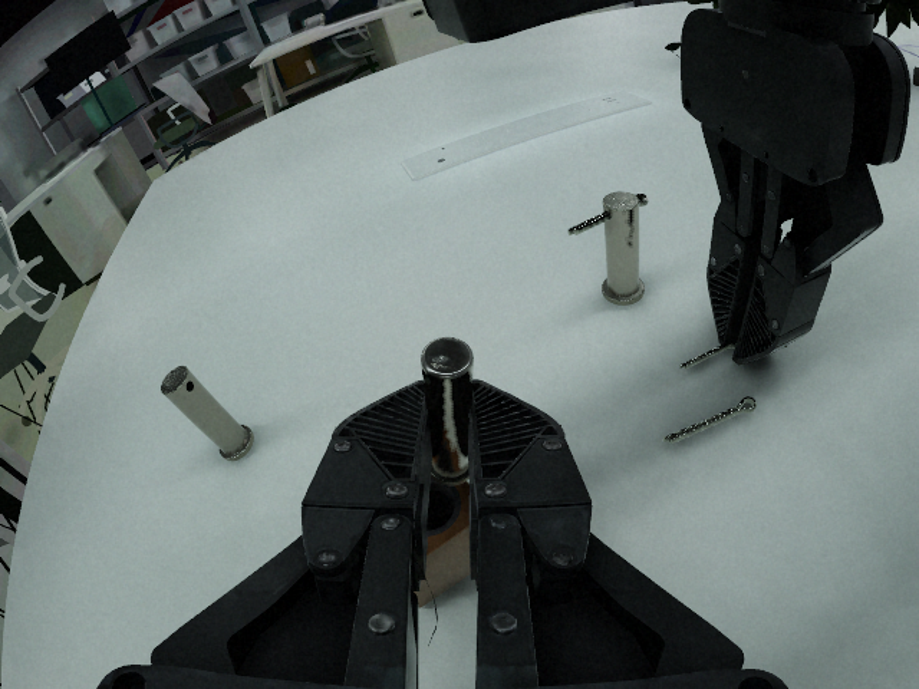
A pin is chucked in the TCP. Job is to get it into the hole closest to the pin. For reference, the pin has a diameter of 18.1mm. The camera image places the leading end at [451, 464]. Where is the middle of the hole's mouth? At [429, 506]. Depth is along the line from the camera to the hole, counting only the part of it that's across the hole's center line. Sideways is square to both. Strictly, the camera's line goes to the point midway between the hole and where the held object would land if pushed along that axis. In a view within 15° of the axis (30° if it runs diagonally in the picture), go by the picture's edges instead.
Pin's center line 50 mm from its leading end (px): [448, 385]
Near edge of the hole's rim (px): [441, 526]
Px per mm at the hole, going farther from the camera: 2.3
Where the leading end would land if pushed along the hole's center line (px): [455, 472]
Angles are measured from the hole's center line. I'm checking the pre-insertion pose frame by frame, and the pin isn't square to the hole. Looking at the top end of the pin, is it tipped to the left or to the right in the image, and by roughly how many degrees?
To the right, about 10°
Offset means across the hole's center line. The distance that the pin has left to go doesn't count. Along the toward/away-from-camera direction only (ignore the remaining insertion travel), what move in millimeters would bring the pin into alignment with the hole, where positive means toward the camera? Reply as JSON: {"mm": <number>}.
{"mm": 6.5}
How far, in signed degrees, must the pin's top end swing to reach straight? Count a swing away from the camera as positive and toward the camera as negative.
+9°
